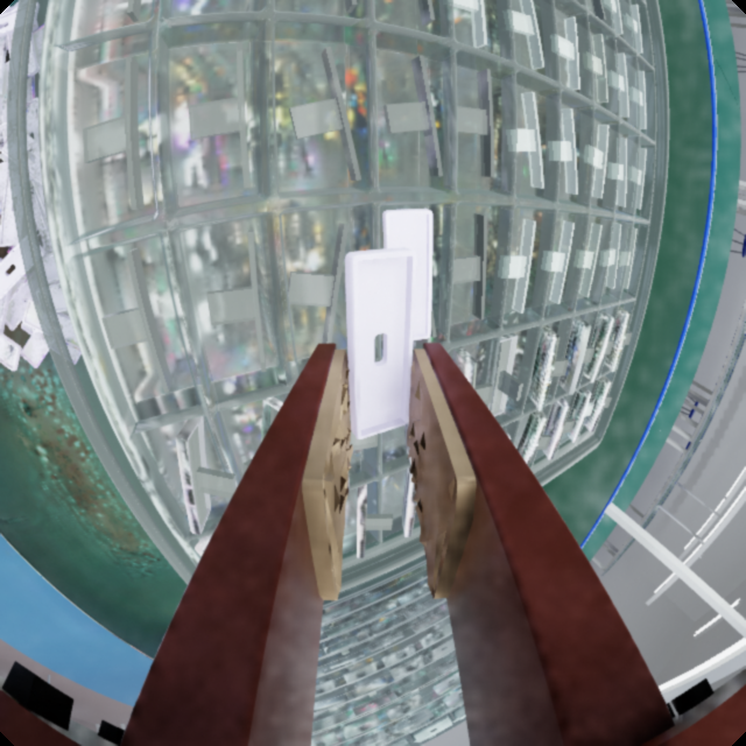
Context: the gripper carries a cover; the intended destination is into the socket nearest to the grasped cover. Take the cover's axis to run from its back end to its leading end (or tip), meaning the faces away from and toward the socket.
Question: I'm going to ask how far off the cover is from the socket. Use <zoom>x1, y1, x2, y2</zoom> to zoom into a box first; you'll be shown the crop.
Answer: <zoom>140, 60, 560, 480</zoom>
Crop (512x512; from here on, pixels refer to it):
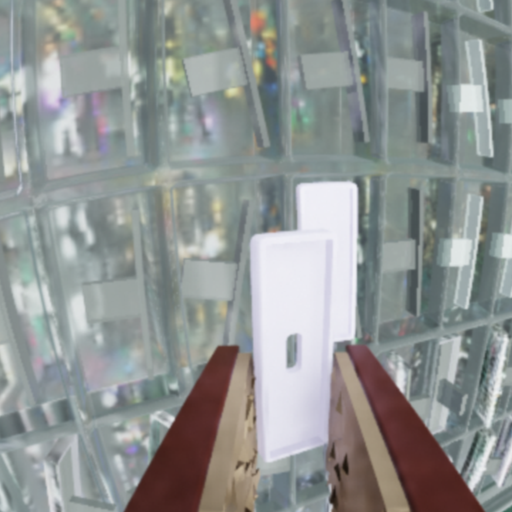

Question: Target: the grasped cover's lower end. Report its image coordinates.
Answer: [289, 349]

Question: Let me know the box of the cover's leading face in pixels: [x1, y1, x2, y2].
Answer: [248, 227, 327, 453]

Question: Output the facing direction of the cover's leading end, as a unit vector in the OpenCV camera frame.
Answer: [-0.45, -0.44, 0.78]

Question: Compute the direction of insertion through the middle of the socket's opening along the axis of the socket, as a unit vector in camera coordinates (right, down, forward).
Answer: [-0.45, -0.44, 0.78]

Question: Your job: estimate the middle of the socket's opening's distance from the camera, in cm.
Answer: 8.3 cm

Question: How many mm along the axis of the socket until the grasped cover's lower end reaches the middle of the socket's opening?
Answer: 22 mm

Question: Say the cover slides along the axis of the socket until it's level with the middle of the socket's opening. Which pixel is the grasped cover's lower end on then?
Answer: [236, 306]

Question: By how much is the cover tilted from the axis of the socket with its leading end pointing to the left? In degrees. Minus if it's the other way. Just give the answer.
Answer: 0

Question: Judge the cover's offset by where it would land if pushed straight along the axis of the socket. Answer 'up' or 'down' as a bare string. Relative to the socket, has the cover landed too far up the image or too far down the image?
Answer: down

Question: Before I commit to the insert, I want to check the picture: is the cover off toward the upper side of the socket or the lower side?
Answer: It's off toward the lower side in the picture.

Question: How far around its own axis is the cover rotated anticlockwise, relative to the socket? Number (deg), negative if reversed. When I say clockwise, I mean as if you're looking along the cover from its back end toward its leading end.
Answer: -1

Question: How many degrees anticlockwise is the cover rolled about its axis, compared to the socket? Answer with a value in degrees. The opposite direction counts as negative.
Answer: -1
